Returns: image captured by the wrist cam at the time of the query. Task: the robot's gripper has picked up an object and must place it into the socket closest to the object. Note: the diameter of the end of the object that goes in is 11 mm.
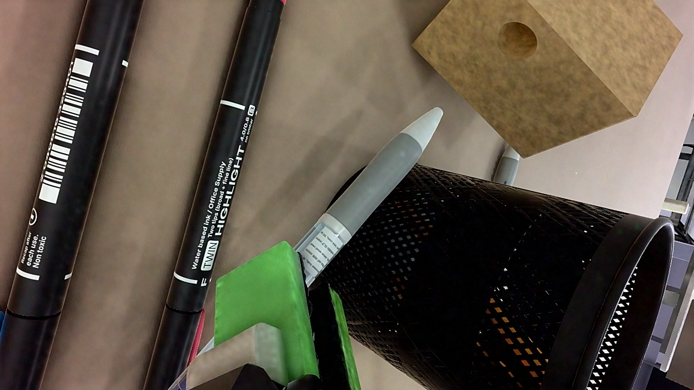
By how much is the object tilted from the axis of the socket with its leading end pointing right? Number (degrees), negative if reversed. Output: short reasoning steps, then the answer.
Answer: Leading end at (439, 110)
50 mm back along its center line: (338, 224)
If it were straight, that would be at (344, 223)
The difference has a component of 4.9 px left
At about 3.47 px/mm, that's 4.9 / 3.47 = 1.4 mm
Its rear end leans asin(1.4 / 50) = 2° that way, so its leading end points right
Final answer: 2

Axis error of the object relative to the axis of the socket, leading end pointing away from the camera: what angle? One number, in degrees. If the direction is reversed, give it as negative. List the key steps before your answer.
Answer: Leading end at (439, 110)
50 mm back along its center line: (338, 224)
If it were straight, that would be at (344, 223)
The difference has a component of 5.3 px farther from the camera
At about 1.02 px/mm, that's 5.3 / 1.02 = 5.2 mm
Its rear end leans asin(5.2 / 50) = 6° that way, so its leading end points closer to the camera
Final answer: -6

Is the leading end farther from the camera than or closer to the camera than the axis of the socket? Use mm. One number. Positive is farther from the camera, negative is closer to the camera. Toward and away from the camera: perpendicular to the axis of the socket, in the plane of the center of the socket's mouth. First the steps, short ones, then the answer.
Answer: Leading end at (439, 110), socket at (516, 41)
Gap along the axis ≈ 35.1 mm
Pushed straight in, it lands at (492, 47)
Its miss has a component of 19.6 px farther from the camera
Scale that way ≈ 2.43 px/mm
Offset = 19.6 / 2.43 = 8.1 mm
Final answer: 8.1
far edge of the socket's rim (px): (504, 54)
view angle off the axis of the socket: 41°
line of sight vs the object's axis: 59°
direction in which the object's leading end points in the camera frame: [0.65, -0.72, 0.25]
